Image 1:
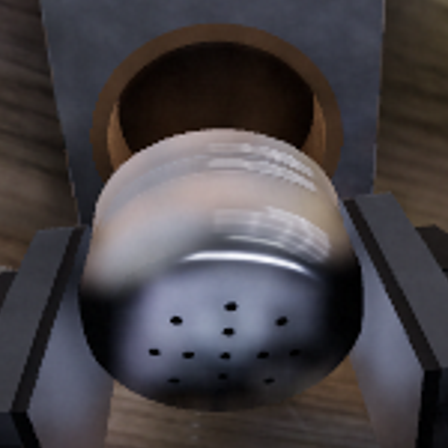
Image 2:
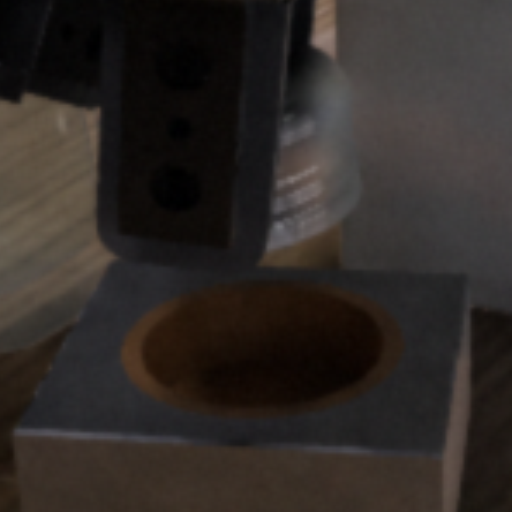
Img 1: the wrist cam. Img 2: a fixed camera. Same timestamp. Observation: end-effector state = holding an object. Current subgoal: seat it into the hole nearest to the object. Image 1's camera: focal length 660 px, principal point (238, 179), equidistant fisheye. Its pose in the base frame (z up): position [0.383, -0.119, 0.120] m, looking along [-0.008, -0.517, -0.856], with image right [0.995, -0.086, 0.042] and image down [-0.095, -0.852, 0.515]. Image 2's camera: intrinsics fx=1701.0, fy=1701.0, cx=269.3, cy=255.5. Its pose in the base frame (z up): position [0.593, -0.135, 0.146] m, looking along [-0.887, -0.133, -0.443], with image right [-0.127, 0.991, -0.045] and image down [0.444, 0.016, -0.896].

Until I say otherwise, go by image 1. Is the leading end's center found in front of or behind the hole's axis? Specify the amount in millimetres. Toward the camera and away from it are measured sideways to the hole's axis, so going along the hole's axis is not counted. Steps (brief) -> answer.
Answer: Image 1: leading end at (217, 232), hole at (217, 144)
Image 2: leading end at (243, 205), hole at (262, 343)
Let g be the gap along the axis, d the offset away from image 1's camera, and s the offset to the right in image 1
s ≈ -0.2 mm
In image 1 it looks 11.8 mm out along the axis: 0.47 g + 0.88 d = 11.8
In image 2 it looks 19.4 mm out along the axis: 0.87 g + 0.11 d - 0.47 s = 19.4
Solving: g = 22.0 mm, d = 1.7 mm
=> 1.7 mm behind
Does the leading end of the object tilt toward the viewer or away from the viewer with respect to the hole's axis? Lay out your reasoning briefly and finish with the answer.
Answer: Leading end at (217, 232)
20 mm back along its center line: (225, 351)
If it were straight, that would be at (221, 336)
The difference has a component of 15.3 px away from the viewer
At about 6.22 px/mm, that's 15.3 / 6.22 = 2.5 mm
Its rear end leans asin(2.5 / 20) = 7° that way, so its leading end points toward the viewer
=> Toward
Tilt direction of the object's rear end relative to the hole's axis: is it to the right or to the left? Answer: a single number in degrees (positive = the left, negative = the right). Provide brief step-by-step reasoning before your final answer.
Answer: Leading end at (217, 232)
20 mm back along its center line: (225, 351)
If it were straight, that would be at (221, 336)
The difference has a component of 4.2 px to the right
At about 8.94 px/mm, that's 4.2 / 8.94 = 0.5 mm
Its rear end leans asin(0.5 / 20) = 1° that way, so its leading end points to the left
=> -1
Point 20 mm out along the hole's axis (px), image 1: (219, 214)
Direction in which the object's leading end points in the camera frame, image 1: [-0.07, -0.62, 0.79]
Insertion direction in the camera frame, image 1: [-0.04, -0.52, 0.86]
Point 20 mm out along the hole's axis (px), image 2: (255, 219)
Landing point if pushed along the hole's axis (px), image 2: (251, 342)
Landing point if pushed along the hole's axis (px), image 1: (215, 153)
